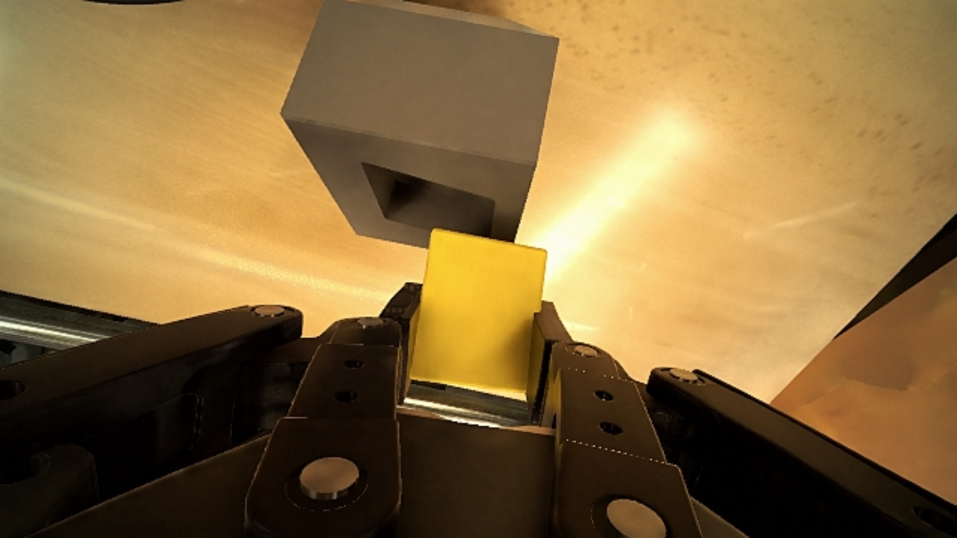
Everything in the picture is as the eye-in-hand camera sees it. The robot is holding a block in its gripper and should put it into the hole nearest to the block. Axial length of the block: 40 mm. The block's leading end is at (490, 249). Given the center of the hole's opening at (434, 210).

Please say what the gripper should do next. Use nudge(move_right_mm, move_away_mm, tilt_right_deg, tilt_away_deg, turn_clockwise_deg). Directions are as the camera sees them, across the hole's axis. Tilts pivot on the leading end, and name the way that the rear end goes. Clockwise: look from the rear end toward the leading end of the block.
nudge(-18.8, -9.1, -4, -9, 0)
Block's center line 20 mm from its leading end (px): (480, 314)
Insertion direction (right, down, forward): [0.20, -0.93, 0.30]
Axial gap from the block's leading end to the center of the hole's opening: 5 mm
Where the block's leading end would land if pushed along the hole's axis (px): (492, 235)
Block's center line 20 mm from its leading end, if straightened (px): (477, 312)
